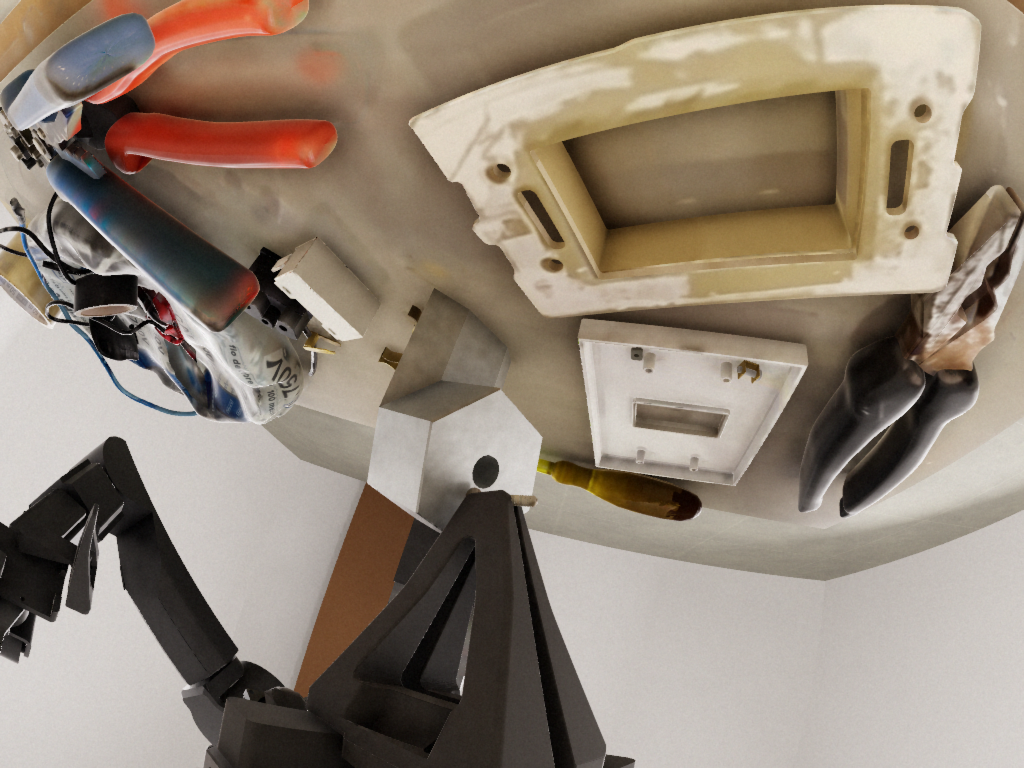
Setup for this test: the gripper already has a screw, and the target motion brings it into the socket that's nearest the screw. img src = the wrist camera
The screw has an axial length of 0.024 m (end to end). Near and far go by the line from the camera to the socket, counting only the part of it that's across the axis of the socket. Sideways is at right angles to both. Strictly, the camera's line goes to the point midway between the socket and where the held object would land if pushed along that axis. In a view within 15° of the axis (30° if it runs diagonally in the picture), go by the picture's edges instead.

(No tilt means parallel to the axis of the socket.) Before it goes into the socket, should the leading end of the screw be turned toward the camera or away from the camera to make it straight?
away
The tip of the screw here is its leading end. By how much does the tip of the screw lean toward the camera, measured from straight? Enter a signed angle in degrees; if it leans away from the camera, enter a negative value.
3°
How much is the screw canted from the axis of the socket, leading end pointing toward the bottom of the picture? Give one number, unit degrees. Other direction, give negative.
14
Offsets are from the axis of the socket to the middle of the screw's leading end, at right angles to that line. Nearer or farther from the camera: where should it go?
farther
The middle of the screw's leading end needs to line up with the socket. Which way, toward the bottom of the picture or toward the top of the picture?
Up
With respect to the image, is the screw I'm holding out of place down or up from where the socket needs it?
down
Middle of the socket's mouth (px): x=486, y=472
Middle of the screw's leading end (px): x=470, y=497
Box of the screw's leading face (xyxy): [463, 487, 478, 507]
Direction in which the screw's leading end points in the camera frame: [-0.77, 0.12, 0.62]
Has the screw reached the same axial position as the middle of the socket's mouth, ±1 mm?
Yes
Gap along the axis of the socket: 1.0 mm
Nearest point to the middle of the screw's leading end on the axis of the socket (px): x=488, y=472
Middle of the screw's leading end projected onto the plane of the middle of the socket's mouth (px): x=469, y=496
